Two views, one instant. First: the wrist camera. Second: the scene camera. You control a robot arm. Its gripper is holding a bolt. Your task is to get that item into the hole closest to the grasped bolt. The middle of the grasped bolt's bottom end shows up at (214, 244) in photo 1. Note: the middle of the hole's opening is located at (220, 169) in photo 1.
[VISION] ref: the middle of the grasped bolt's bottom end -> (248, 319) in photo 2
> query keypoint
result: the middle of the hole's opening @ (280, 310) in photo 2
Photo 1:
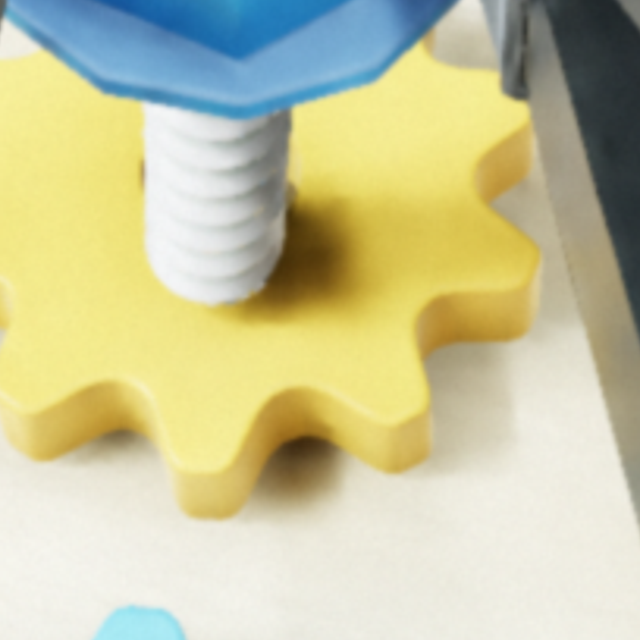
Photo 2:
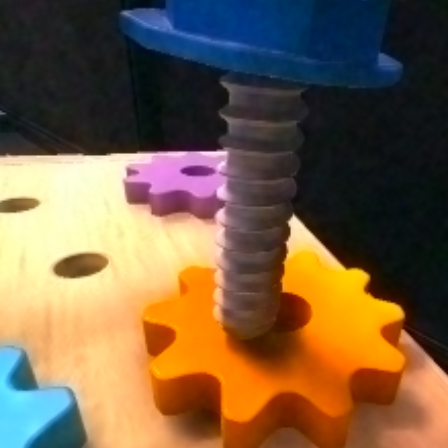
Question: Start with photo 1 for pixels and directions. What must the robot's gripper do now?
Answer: Swing the bolt's upper end 5 degrees to the left, pivoting on its lower end. Move the bolt 1.5 mm to the right and 7.9 mm further from the camera. Then slide it straight in.
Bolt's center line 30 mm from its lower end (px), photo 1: (220, 37)
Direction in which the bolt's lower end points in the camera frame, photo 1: [0.02, 0.65, 0.76]
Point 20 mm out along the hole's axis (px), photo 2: (285, 223)
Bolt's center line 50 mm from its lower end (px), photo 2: (276, 25)
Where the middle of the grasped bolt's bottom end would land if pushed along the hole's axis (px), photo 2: (248, 326)
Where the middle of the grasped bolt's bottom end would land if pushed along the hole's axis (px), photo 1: (216, 254)

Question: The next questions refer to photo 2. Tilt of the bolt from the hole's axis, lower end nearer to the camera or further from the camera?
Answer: Further

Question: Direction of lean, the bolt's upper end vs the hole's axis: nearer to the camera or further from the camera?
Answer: Nearer
